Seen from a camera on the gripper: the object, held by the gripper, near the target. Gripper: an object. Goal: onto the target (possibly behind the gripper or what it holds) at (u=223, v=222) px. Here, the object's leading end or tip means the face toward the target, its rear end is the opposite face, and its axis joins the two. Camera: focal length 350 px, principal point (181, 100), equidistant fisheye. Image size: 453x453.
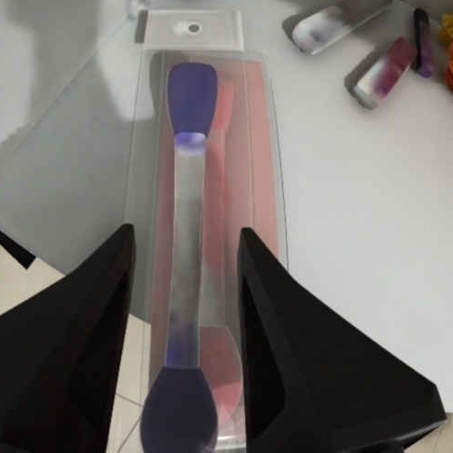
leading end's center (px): (188, 216)
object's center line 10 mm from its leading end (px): (187, 209)
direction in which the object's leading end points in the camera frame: [0.04, 0.52, 0.85]
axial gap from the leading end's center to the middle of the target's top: 12 mm
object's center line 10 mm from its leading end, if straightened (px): (192, 208)
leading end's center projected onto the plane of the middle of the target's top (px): (184, 224)

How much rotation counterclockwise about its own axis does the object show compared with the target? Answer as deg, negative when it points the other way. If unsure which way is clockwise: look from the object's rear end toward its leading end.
0

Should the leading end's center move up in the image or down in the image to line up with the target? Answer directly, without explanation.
up

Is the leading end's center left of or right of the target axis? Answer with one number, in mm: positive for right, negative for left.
-15

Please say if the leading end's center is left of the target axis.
yes

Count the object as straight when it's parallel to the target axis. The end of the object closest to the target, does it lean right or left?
It leans right.

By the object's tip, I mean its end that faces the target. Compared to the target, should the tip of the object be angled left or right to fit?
Left.

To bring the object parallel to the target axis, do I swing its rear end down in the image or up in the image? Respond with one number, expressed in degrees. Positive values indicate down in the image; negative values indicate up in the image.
-1
